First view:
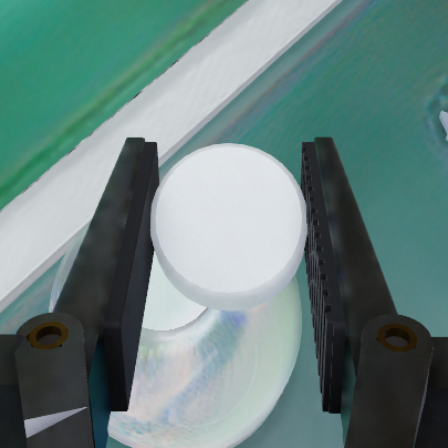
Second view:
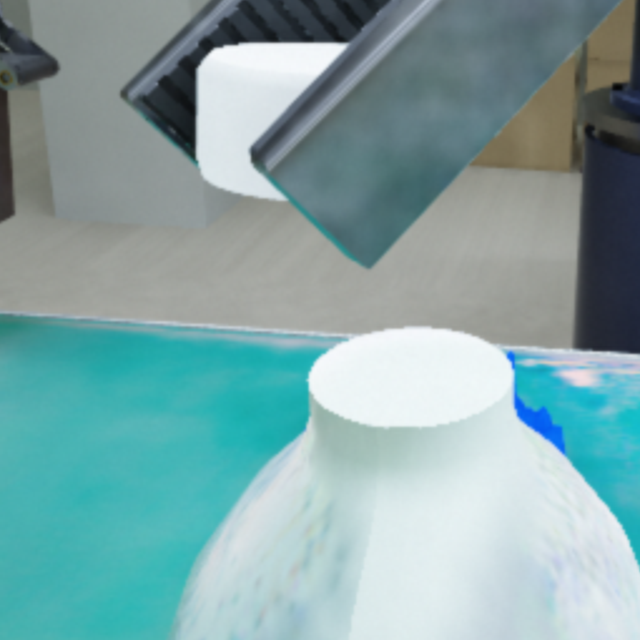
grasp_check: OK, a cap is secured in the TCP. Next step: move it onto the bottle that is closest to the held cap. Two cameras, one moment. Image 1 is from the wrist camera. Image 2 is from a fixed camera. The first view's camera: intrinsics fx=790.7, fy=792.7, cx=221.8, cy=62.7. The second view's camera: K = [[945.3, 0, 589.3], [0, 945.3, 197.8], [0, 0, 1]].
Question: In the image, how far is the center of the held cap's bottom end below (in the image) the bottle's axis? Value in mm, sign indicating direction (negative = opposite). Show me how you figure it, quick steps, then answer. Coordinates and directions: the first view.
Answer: Bottom at (229, 233), bottle at (163, 272)
Gap along the axis ≈ 27.5 mm
Pushed straight on, it lands at (233, 259)
Its miss has a component of 11.6 px up in the image
Scale that way ≈ 3.76 px/mm
Offset = 11.6 / 3.76 = 3.1 mm
Answer: -3.1
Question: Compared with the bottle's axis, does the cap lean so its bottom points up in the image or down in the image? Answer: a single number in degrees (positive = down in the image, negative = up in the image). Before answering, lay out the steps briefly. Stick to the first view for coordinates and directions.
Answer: Bottom at (229, 233)
10 mm back along its center line: (229, 224)
If it were straight, that would be at (228, 221)
The difference has a component of 2.1 px down in the image
At about 4.35 px/mm, that's 2.1 / 4.35 = 0.5 mm
Its back end leans asin(0.5 / 10) = 3° that way, so its bottom points up in the image
Answer: -3
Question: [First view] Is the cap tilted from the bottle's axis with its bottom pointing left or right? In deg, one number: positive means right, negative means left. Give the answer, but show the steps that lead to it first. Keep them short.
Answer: Bottom at (229, 233)
10 mm back along its center line: (229, 224)
If it were straight, that would be at (228, 221)
The difference has a component of 0.8 px right
At about 4.41 px/mm, that's 0.8 / 4.41 = 0.2 mm
Its back end leans asin(0.2 / 10) = 1° that way, so its bottom points left
Answer: -1
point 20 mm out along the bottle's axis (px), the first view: (154, 254)
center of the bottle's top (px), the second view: (412, 372)
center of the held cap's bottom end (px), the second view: (325, 169)
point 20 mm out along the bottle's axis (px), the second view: (412, 248)
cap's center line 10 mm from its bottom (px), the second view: (326, 104)
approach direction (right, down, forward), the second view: [-0.06, 0.95, 0.31]
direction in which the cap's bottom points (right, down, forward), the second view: [-0.08, 0.96, 0.27]
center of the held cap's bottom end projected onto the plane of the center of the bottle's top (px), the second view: (330, 333)
